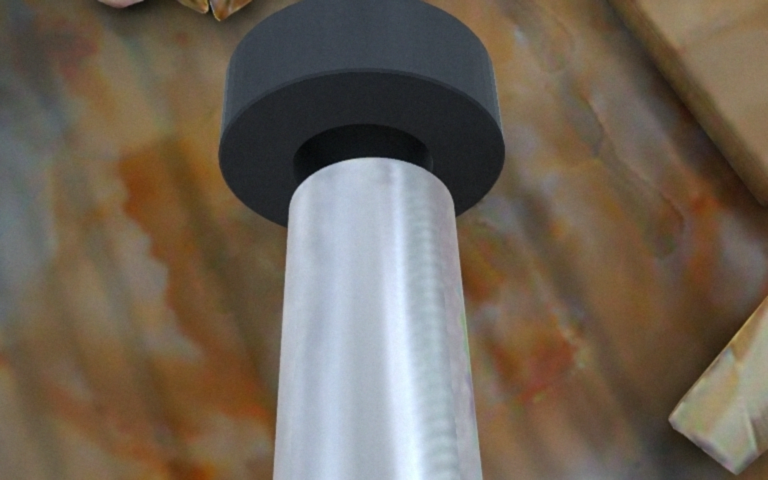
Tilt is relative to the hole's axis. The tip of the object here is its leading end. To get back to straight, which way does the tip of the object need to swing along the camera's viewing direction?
Toward the camera

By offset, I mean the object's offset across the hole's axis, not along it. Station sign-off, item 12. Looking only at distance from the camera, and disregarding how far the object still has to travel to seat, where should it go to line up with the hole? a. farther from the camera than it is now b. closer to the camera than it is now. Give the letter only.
a

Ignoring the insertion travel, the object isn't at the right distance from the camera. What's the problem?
It's too close to the camera.

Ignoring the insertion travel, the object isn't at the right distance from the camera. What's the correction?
Move it farther from the camera.

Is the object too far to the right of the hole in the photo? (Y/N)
Y

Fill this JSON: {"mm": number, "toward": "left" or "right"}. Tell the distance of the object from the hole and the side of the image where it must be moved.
{"mm": 2, "toward": "left"}
